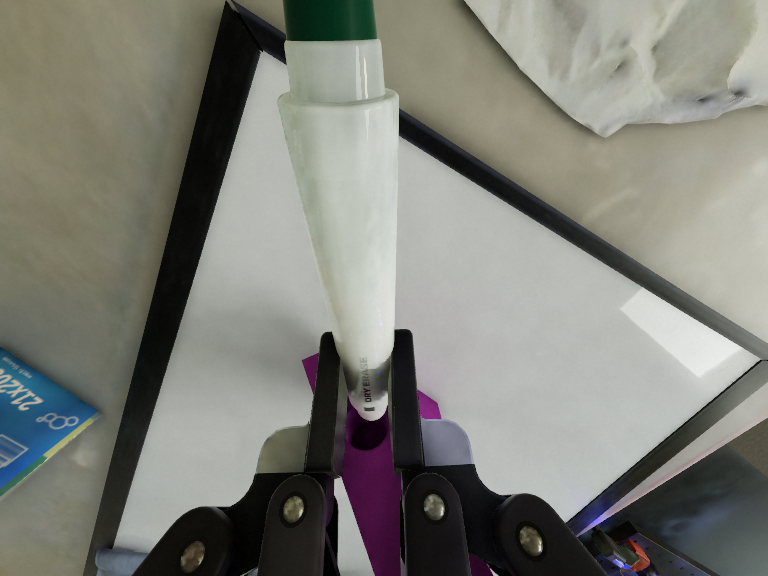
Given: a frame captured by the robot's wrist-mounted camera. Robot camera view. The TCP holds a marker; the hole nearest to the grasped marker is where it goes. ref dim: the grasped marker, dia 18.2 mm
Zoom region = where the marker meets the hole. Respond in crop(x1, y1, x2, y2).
crop(290, 320, 460, 490)
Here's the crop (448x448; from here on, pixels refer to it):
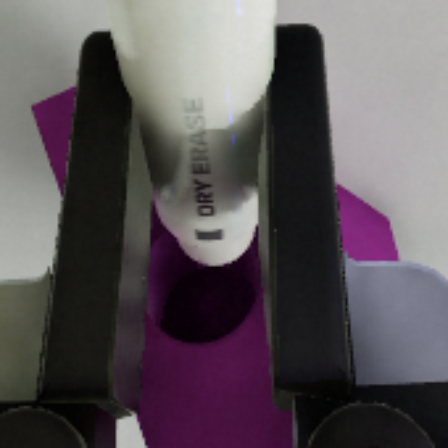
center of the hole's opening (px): (200, 276)
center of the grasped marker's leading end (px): (215, 225)
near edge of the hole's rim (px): (214, 341)
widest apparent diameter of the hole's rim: 129 px
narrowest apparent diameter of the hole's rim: 117 px
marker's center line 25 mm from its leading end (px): (208, 155)
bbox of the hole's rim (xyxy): [141, 215, 259, 343]
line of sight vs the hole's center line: 17°
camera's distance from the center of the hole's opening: 12.8 cm
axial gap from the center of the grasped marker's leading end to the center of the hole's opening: 0.16 cm
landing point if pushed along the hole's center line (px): (216, 229)
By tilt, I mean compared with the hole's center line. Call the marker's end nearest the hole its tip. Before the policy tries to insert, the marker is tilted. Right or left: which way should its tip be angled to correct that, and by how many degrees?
Right, 2 degrees
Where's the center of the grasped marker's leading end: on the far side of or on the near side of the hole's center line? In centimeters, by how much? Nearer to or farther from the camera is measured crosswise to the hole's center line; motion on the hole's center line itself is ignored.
0.64 cm to the far side
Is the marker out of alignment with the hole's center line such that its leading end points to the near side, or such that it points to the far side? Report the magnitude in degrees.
2° to the near side
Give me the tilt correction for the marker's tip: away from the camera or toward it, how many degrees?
Away from the camera, 2°
